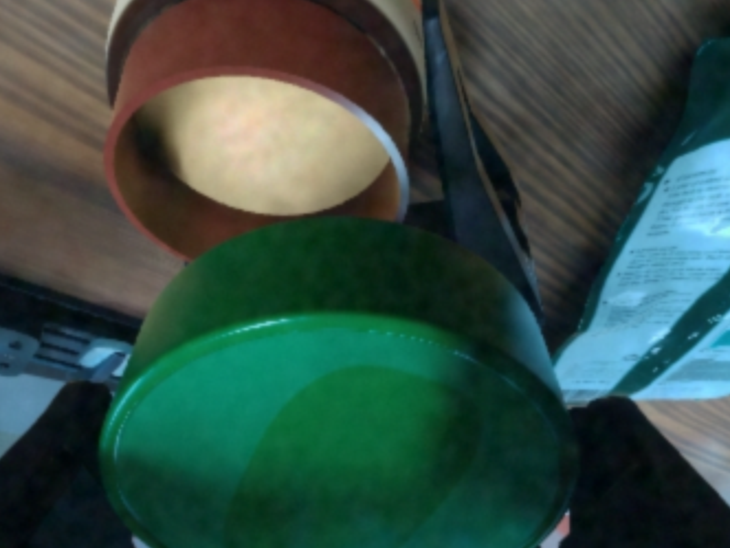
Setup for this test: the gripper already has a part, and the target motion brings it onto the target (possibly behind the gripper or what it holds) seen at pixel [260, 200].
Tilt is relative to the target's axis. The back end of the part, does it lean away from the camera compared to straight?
No

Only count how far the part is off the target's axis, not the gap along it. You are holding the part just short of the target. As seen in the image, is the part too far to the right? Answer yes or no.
Yes

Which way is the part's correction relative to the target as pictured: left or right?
Left

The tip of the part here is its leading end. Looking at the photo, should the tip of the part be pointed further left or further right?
It should be pointed further left.

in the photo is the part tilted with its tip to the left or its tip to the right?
right

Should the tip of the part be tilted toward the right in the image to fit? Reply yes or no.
no

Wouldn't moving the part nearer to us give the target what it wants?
No

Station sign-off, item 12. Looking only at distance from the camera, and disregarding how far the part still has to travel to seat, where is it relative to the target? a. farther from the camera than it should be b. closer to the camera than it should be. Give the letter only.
b
